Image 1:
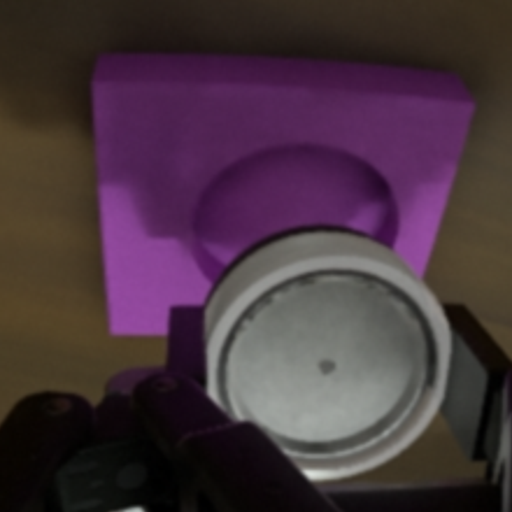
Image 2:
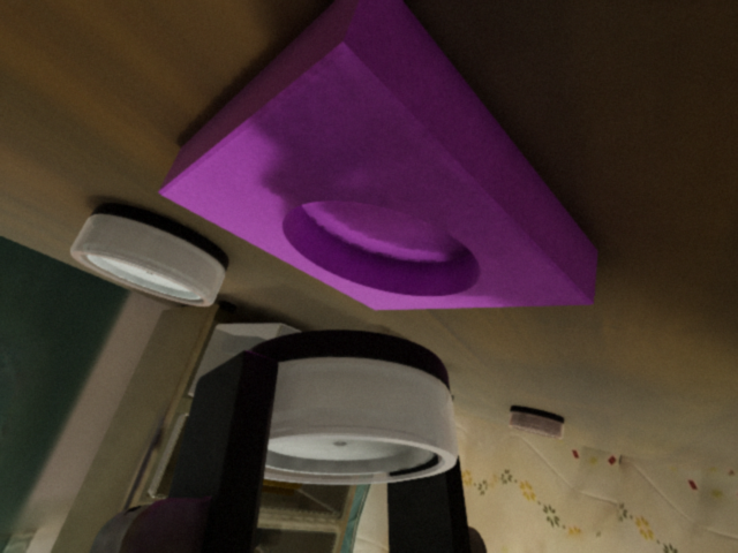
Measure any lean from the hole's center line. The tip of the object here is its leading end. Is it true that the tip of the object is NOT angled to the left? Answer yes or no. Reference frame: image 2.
no

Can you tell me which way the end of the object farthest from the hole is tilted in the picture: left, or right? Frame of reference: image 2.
Right

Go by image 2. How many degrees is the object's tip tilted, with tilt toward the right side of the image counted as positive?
-13°

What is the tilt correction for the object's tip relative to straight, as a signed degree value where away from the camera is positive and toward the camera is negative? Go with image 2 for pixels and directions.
-17°

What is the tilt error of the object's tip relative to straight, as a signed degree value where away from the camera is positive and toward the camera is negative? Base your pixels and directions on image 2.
+17°

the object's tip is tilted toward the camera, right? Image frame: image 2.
no

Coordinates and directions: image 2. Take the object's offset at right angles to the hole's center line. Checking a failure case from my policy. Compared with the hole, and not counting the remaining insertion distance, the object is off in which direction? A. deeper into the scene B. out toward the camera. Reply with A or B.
A
